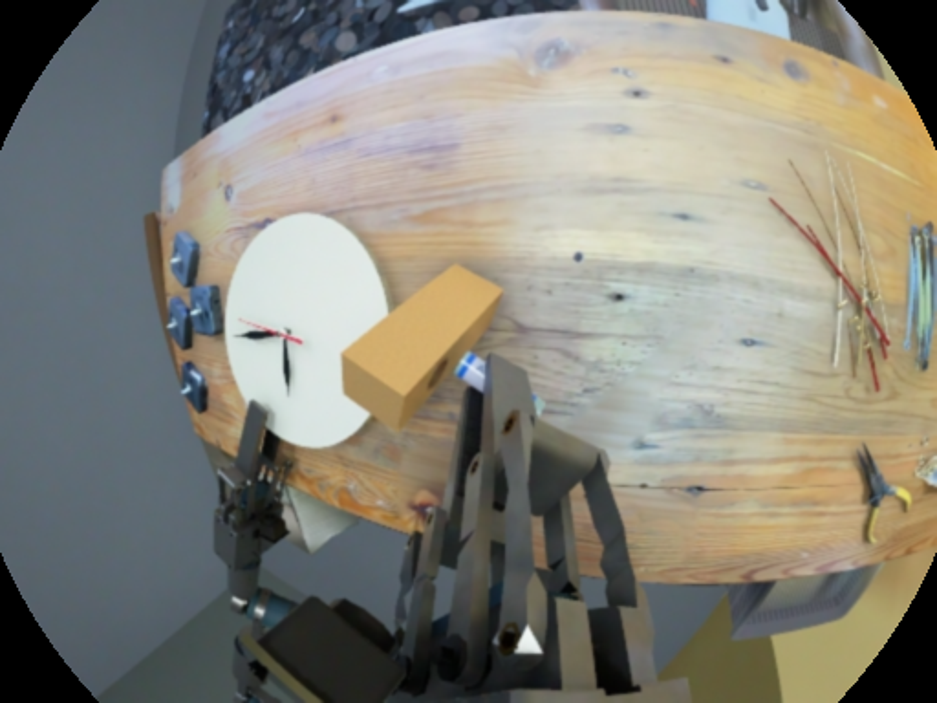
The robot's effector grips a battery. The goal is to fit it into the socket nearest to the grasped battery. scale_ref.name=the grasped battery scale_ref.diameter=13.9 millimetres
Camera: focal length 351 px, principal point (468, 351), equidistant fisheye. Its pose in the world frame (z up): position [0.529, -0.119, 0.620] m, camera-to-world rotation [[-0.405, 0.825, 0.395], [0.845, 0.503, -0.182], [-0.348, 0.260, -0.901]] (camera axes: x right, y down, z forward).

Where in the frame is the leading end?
(460, 361)
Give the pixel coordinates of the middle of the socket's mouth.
(437, 374)
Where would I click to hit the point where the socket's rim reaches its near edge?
(434, 372)
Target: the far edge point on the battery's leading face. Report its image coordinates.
(461, 362)
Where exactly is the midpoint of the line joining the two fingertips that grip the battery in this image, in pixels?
(494, 385)
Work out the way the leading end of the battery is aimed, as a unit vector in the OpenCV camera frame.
[-0.83, -0.55, 0.08]
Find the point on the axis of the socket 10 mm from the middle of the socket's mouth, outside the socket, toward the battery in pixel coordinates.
(454, 384)
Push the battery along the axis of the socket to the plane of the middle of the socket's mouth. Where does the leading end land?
(451, 356)
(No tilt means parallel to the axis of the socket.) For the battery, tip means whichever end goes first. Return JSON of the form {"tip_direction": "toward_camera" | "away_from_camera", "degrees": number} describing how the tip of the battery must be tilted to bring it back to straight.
{"tip_direction": "away_from_camera", "degrees": 6}
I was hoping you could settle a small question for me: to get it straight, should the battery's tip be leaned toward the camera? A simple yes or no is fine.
No
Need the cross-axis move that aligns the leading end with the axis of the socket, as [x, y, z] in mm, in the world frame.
[8.2, 0.0, 9.1]
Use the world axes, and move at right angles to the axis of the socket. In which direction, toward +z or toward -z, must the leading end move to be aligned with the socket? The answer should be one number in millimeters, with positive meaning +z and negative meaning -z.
9
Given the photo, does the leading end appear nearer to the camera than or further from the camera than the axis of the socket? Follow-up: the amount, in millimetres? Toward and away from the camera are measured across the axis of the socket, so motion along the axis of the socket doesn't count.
Hard to tell from this view: somewhere between 9 mm nearer and 9 mm further. I'd look again from closer, or from another side.
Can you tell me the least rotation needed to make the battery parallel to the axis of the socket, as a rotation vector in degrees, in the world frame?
[4, 0, 5]
